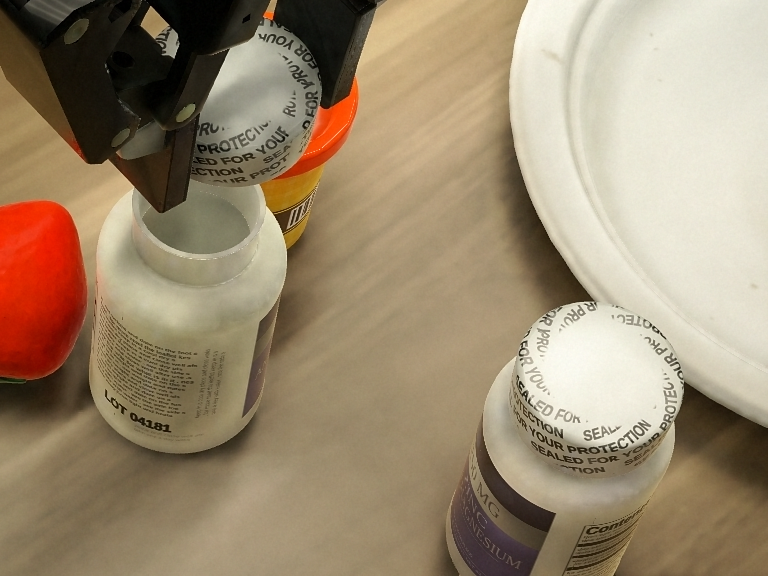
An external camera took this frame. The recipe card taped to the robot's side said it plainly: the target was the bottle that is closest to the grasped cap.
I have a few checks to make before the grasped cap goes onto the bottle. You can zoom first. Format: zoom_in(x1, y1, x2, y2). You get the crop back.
zoom_in(50, 0, 370, 320)
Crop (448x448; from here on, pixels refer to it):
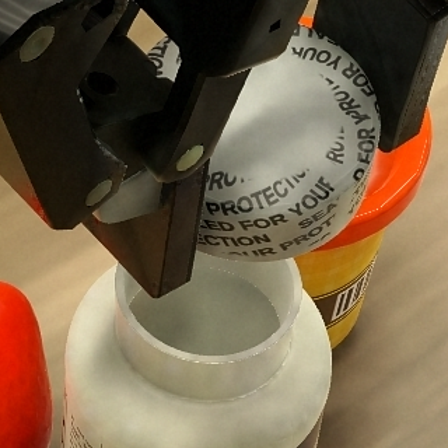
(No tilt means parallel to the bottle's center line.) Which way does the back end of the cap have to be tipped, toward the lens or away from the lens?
Away from the lens
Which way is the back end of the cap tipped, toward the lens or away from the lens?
Toward the lens
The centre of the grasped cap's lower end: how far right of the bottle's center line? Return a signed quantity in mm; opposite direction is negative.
3.7
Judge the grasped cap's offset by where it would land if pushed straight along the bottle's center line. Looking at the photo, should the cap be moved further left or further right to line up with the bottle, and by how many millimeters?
Further left, 3.7 mm
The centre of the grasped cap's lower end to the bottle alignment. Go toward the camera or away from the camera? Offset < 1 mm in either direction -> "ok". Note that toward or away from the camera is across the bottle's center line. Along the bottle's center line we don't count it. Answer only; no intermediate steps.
toward
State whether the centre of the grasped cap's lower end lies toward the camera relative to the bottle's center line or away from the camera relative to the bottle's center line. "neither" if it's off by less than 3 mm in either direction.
neither
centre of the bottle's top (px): (209, 285)
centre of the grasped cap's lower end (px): (248, 168)
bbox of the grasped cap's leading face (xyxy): [129, 73, 365, 267]
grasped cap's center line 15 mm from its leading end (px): (255, 113)
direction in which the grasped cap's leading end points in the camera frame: [-0.14, 0.52, 0.84]
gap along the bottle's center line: 31.2 mm
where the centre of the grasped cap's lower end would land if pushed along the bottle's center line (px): (232, 280)
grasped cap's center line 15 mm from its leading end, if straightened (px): (256, 111)
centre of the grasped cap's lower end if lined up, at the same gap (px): (224, 173)
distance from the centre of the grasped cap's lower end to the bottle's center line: 4.1 mm
